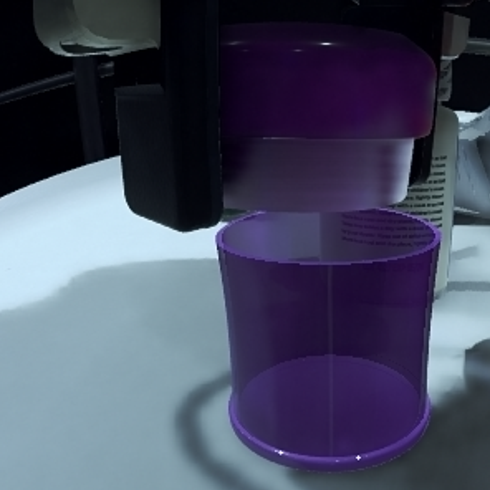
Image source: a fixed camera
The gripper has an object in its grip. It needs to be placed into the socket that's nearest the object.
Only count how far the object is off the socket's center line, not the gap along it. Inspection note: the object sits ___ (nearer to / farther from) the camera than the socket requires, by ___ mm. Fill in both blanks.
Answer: Nearer to, 5 mm

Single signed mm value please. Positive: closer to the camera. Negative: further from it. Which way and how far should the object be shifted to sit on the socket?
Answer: -5

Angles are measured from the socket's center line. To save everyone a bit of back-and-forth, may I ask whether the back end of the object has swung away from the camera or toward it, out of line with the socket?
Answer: Toward

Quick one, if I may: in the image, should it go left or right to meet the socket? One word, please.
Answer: right

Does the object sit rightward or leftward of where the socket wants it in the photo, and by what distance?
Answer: Leftward, 6 mm

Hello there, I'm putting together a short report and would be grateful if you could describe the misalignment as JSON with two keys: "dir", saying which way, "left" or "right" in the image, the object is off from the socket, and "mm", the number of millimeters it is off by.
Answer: {"dir": "left", "mm": 6}

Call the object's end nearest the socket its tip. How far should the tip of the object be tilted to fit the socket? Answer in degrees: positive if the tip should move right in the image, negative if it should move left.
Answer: +3°

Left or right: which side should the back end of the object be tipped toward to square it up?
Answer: Left
